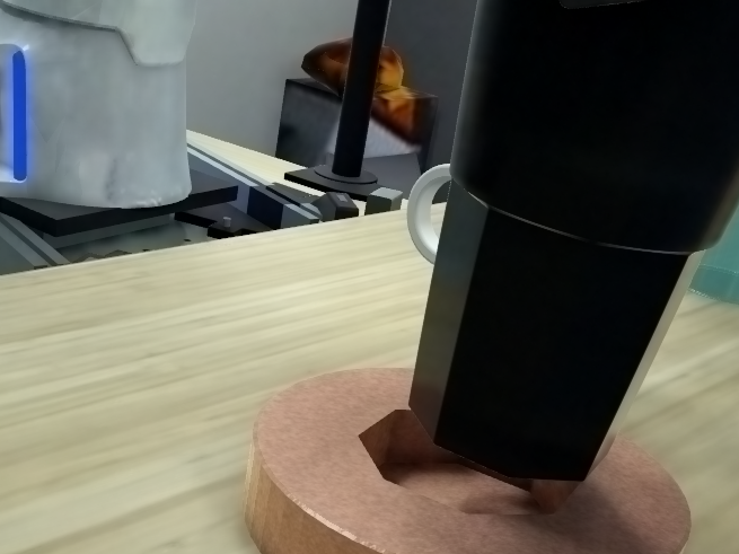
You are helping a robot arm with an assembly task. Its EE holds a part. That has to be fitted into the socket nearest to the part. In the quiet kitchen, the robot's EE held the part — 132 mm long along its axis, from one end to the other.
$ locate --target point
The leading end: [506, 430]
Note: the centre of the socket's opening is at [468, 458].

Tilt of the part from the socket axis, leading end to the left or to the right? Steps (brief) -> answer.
Leading end at [506, 430]
50 mm back along its center line: [565, 253]
If it were straight, that would be at [554, 250]
The difference has a component of 10.9 px to the right
At about 4.19 px/mm, that's 10.9 / 4.19 = 2.6 mm
Its upper end leans asin(2.6 / 50) = 3° that way, so its leading end points to the left
Answer: left
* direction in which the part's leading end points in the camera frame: [-0.18, 0.86, 0.47]
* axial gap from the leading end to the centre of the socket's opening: 10.2 mm
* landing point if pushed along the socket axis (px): [497, 463]
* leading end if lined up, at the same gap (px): [477, 424]
